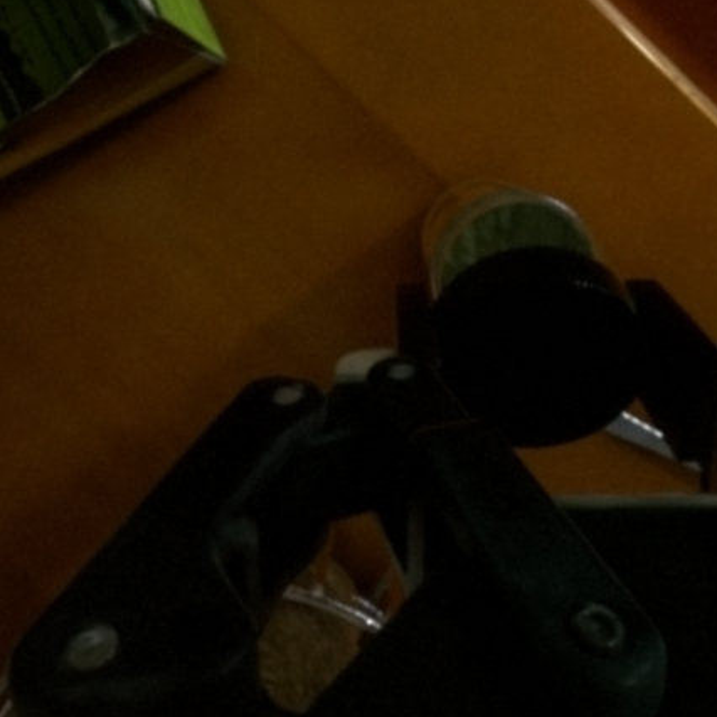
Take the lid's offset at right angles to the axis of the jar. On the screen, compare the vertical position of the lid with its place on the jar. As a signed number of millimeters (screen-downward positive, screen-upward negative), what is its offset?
+8.3 mm
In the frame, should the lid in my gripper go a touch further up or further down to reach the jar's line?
up
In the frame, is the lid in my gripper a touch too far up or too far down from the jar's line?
down
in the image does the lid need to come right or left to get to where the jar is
right
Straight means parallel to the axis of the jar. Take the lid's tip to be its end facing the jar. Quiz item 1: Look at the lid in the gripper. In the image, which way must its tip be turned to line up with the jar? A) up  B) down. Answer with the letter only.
B
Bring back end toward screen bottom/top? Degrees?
Toward screen top, 25°
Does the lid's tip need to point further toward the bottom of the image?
Yes
